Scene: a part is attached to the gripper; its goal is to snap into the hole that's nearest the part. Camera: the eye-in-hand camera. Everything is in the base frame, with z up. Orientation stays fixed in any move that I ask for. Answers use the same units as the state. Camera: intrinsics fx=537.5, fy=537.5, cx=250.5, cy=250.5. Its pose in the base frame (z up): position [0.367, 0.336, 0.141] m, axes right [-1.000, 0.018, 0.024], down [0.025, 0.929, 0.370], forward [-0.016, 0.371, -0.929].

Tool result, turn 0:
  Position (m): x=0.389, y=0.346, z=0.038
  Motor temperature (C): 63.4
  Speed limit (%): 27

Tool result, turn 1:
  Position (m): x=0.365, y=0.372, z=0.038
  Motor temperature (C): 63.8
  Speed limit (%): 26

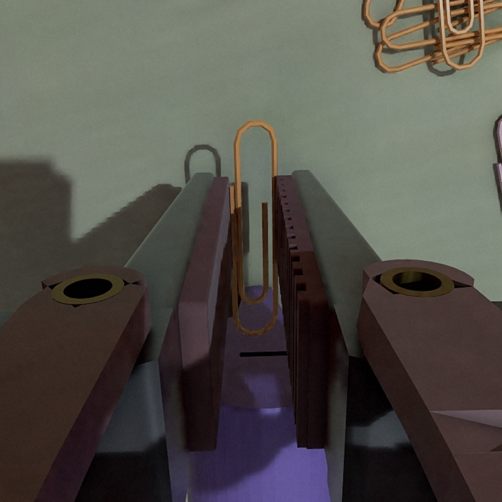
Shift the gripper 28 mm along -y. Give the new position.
x=0.365, y=0.344, z=0.038
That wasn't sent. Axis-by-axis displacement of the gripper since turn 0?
x=-0.024, y=0.026, z=0.000
